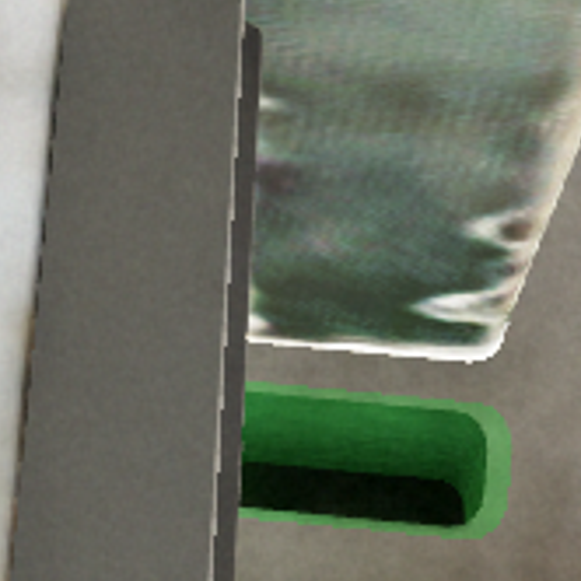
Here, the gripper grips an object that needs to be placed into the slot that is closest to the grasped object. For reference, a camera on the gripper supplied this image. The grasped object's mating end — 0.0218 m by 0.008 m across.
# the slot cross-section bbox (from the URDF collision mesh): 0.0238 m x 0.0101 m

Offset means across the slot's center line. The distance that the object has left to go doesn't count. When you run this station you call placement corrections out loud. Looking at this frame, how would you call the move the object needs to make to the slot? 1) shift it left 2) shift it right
1

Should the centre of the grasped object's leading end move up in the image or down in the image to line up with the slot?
Down

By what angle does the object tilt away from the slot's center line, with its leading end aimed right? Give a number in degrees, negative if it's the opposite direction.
-1

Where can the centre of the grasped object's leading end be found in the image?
(364, 308)

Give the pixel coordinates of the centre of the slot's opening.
(347, 458)

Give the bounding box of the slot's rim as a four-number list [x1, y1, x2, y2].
[207, 391, 486, 526]

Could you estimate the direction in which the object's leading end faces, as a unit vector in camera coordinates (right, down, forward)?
[-0.02, 0.29, 0.96]

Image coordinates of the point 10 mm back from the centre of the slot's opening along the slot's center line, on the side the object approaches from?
(349, 435)

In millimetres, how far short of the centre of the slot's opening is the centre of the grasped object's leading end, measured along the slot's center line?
Unclear when looking along the axis: probably 22 to 46 mm. A side view would settle it.

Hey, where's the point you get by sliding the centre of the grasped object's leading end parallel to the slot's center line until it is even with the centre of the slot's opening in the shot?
(357, 378)
